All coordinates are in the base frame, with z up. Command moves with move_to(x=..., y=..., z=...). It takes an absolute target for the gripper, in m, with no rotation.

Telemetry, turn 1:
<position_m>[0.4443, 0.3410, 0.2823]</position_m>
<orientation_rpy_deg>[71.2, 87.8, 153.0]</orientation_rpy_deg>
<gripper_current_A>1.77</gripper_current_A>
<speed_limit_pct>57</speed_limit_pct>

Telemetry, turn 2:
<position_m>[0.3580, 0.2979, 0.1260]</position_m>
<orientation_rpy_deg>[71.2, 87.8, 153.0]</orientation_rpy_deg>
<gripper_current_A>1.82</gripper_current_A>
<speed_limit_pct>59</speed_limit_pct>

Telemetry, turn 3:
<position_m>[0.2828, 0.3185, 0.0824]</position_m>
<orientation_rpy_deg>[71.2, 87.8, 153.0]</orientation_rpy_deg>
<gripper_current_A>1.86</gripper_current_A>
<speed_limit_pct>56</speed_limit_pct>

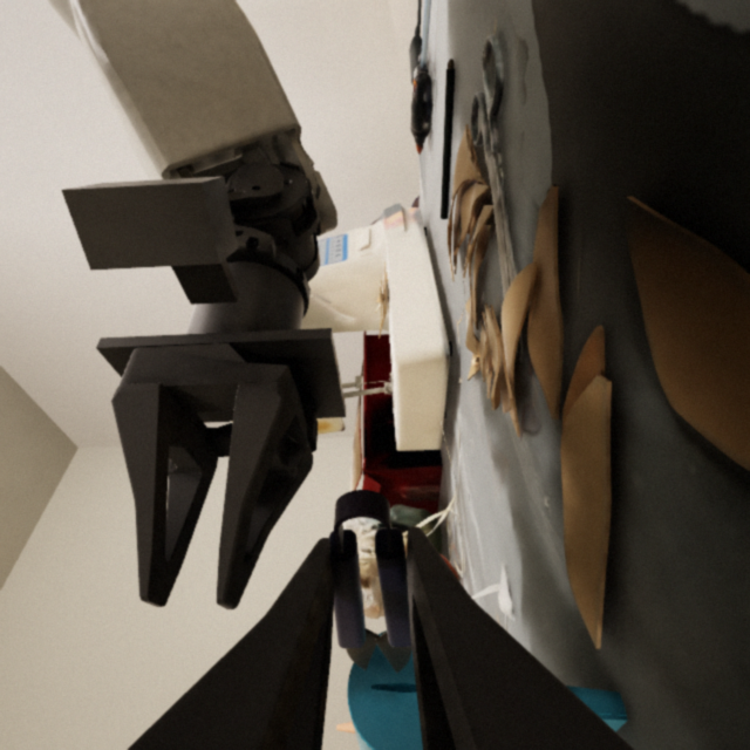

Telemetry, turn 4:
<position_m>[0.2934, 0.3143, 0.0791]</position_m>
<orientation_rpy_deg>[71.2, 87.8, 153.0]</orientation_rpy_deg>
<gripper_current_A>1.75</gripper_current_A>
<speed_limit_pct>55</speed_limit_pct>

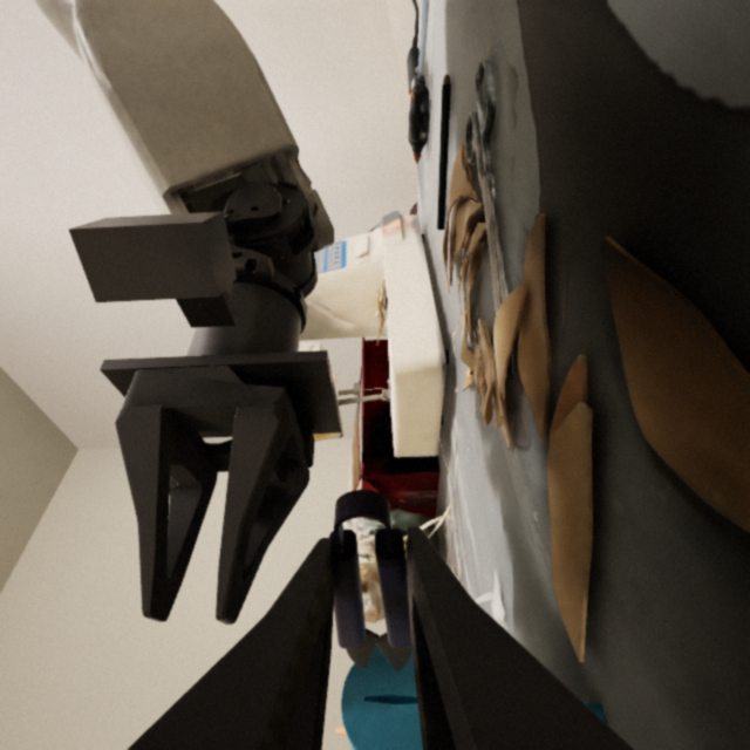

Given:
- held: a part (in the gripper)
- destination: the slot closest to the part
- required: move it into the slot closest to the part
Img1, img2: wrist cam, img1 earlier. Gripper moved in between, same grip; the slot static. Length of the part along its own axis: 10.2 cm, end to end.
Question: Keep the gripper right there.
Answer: move_to(x=0.2934, y=0.3143, z=0.0791)

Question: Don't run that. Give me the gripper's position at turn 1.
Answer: [0.4443, 0.3410, 0.2823]
